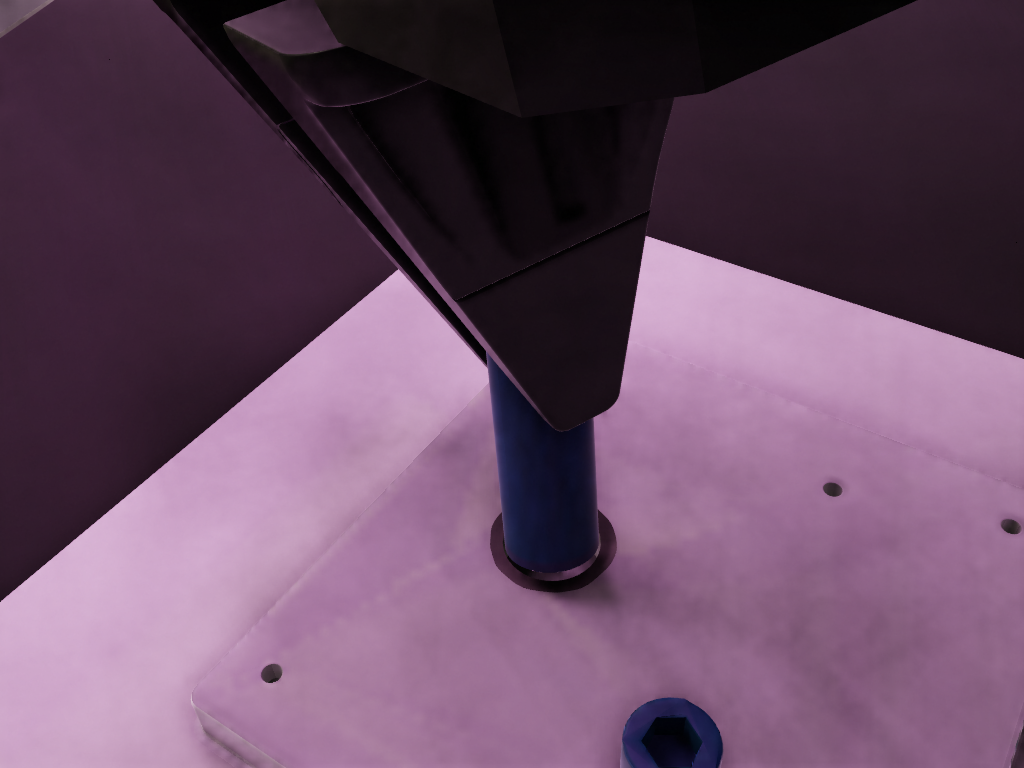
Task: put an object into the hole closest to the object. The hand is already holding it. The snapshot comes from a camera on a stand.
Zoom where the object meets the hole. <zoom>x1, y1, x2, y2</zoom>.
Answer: <zoom>400, 320, 710, 630</zoom>
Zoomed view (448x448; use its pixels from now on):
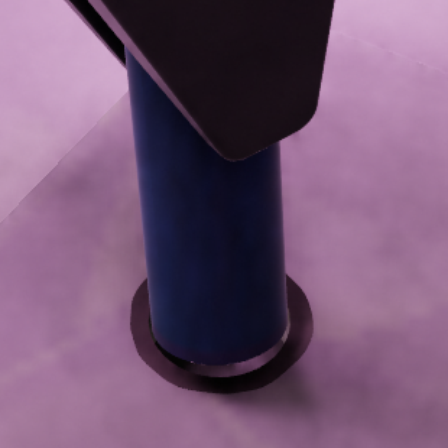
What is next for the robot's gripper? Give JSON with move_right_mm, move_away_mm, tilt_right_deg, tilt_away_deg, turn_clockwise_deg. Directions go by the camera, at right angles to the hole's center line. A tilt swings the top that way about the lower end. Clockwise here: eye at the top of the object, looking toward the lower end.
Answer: {"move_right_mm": -0.1, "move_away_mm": 2.9, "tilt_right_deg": 3, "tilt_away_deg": -14, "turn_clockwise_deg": 0}
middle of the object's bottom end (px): (219, 324)
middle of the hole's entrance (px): (219, 319)
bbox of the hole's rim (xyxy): [148, 265, 290, 376]
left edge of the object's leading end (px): (152, 327)
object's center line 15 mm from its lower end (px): (212, 218)
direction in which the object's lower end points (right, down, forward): [0.08, 0.88, 0.47]
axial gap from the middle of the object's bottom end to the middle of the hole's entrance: 3 mm
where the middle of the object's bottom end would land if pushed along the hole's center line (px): (219, 338)
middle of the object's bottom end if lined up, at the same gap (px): (219, 305)
